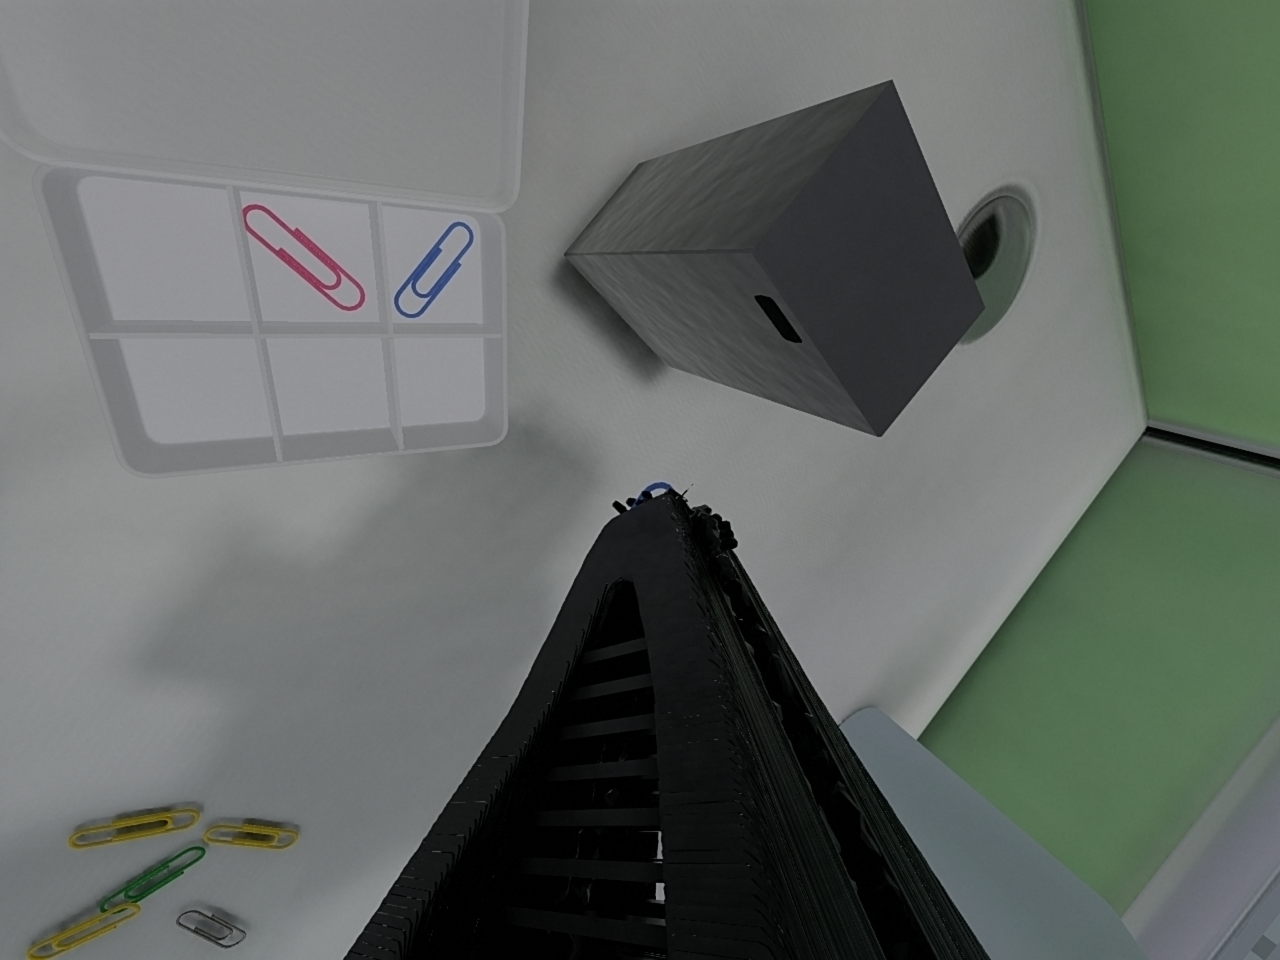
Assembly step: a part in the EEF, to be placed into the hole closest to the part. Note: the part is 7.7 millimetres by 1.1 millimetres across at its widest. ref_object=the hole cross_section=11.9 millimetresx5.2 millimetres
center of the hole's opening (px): (778, 319)
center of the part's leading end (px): (670, 484)
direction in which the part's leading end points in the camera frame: [0.57, -0.82, -0.05]
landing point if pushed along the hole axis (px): (794, 332)
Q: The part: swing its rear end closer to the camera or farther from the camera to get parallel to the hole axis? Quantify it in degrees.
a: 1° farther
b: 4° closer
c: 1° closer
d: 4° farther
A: b
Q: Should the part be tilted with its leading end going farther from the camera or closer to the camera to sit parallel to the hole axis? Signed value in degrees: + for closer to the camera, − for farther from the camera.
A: -4
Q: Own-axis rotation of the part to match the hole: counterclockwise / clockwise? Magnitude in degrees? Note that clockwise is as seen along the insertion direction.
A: clockwise, 1°
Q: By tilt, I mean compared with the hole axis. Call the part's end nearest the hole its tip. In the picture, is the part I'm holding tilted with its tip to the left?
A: Yes
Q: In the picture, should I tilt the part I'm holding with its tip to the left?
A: No
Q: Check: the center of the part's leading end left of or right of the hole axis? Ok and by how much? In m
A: right, 0.004 m
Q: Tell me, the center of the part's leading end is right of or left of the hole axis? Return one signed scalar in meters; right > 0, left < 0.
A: 0.004
